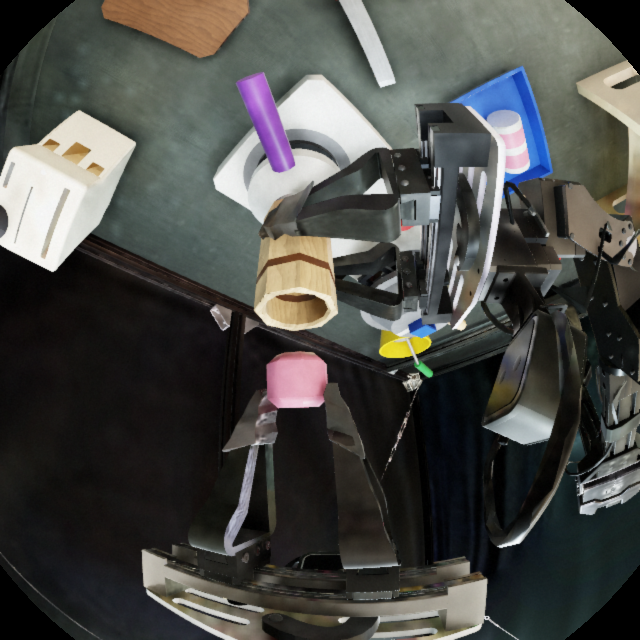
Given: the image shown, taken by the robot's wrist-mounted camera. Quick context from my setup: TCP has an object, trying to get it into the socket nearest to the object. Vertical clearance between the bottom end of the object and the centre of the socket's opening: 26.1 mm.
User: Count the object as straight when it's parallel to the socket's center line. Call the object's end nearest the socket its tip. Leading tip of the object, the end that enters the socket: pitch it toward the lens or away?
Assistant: Away
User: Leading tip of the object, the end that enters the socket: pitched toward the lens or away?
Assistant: Toward the lens
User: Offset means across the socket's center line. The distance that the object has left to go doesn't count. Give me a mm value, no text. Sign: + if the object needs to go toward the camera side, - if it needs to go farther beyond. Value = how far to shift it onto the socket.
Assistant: -2.9
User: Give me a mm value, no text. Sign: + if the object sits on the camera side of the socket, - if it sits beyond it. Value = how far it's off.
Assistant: 2.9
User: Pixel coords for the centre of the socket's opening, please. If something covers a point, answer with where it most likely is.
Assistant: (296, 312)
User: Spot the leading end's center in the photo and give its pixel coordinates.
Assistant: (296, 355)
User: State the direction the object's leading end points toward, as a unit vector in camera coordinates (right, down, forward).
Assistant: [-0.05, -0.95, 0.31]
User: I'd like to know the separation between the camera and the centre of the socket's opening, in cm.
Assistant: 14.9 cm
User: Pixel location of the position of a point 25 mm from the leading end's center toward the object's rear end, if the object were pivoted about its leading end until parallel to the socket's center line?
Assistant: (297, 406)
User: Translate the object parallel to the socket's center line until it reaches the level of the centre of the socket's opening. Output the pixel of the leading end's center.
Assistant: (296, 309)
